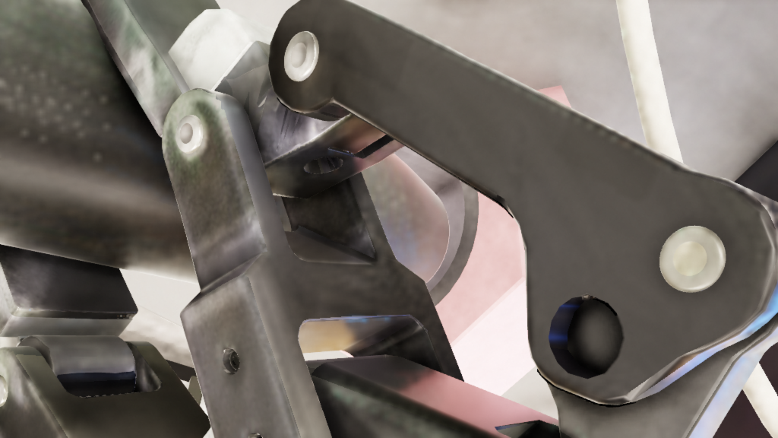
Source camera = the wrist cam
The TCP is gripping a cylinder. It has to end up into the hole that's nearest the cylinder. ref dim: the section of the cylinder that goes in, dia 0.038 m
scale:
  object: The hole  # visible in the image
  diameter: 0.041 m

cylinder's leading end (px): (410, 240)
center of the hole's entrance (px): (396, 224)
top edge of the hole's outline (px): (421, 143)
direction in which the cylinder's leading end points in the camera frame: [0.66, 0.22, 0.72]
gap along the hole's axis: 4.3 mm
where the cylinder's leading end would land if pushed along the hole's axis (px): (421, 244)
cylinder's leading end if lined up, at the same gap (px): (384, 220)
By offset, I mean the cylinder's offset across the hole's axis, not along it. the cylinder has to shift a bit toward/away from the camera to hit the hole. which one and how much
away, 9.7 mm
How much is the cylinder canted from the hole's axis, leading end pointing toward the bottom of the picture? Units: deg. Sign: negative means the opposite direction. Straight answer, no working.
1
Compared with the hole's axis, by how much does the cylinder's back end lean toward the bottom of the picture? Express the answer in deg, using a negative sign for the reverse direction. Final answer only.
-1
